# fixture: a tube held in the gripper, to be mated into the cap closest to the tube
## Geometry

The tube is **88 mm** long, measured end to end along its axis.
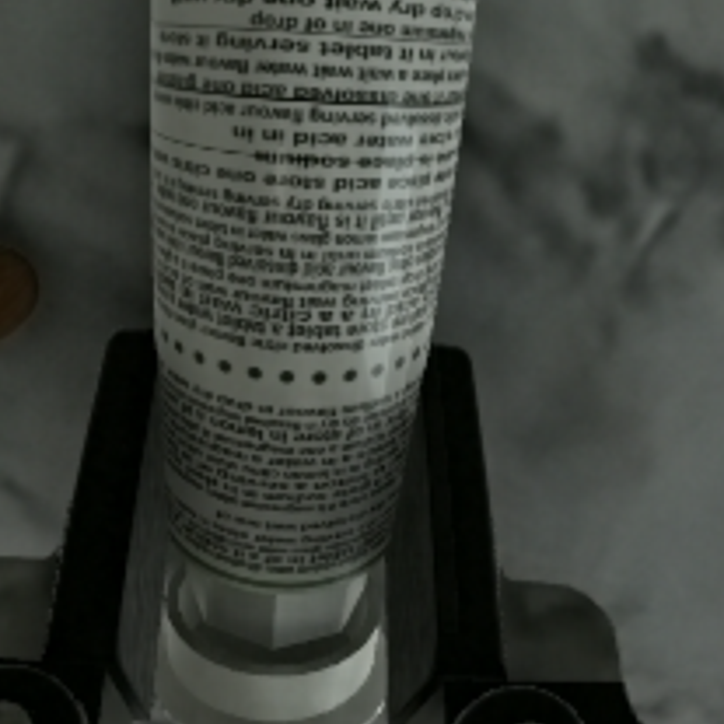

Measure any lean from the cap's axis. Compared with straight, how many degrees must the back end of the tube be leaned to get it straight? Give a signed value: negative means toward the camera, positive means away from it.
+4°

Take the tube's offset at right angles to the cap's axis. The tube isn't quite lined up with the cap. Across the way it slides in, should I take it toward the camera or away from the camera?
toward

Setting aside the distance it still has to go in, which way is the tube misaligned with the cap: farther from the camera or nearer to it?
Farther

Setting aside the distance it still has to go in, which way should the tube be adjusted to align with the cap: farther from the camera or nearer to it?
Nearer
